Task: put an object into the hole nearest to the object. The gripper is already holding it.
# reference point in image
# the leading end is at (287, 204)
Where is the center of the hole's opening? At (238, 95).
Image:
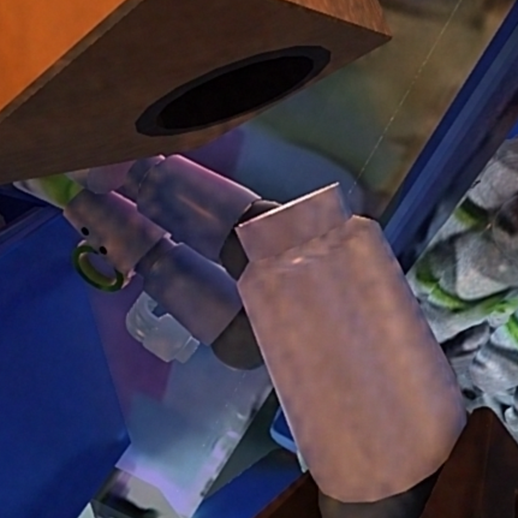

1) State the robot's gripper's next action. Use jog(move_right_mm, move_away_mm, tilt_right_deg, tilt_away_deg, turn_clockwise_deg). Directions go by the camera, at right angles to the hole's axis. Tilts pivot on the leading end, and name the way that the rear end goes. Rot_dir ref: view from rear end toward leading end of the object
jog(-0.1, 6.6, 0, 0, 0)
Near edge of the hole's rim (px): (227, 71)
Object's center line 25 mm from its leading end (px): (337, 319)
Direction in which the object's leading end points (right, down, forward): [-0.39, -0.92, -0.07]
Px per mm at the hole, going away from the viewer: 1.2
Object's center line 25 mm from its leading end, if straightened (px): (338, 319)
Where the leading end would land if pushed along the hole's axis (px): (235, 87)
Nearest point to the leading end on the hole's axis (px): (286, 204)
